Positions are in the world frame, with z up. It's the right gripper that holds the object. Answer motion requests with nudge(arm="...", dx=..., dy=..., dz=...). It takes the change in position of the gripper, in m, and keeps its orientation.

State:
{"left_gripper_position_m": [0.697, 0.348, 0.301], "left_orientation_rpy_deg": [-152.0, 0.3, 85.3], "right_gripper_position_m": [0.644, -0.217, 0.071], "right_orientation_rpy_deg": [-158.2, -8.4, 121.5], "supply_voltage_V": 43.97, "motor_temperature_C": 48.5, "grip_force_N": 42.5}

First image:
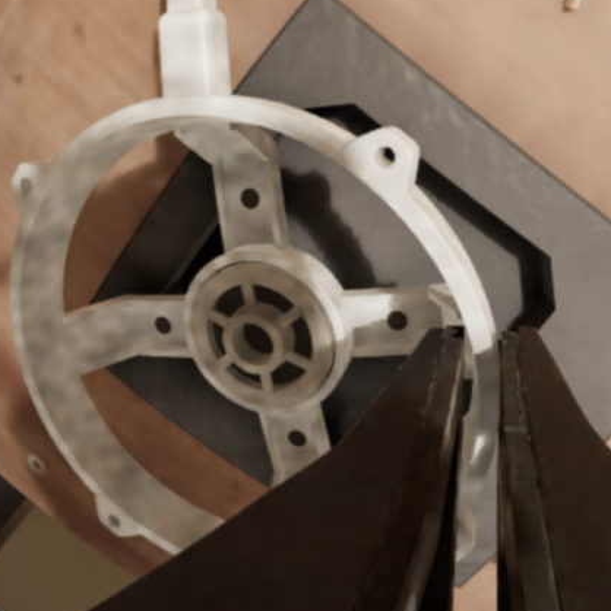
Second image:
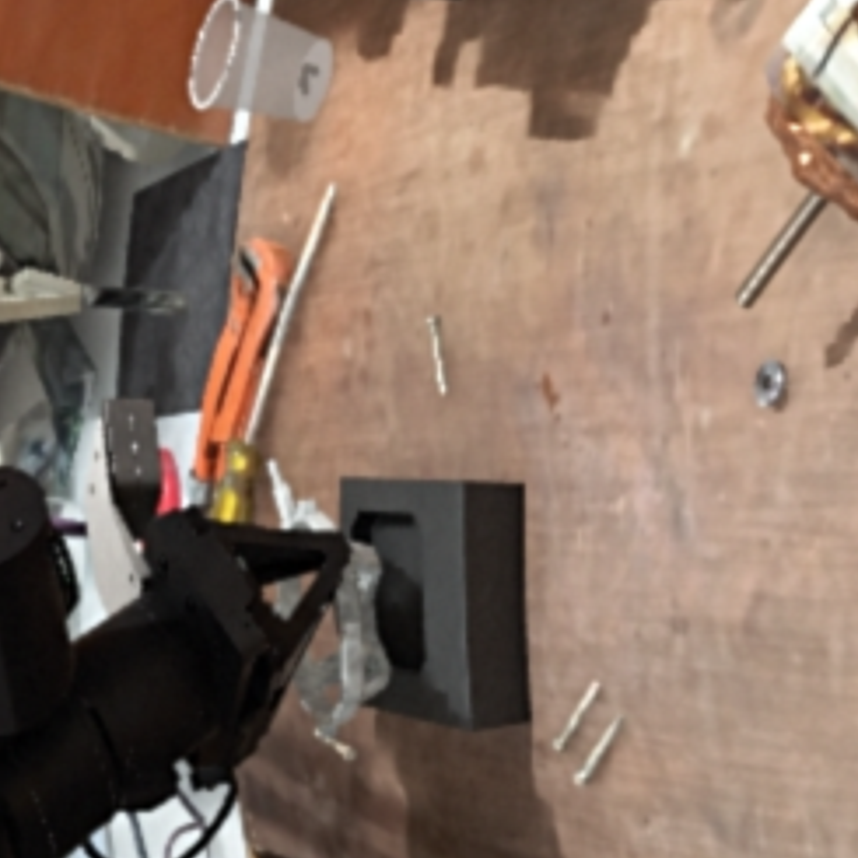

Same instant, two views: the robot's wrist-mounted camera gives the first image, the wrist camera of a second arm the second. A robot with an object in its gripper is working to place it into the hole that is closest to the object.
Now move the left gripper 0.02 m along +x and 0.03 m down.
nudge(arm="left", dx=0.020, dy=0.000, dz=-0.030)
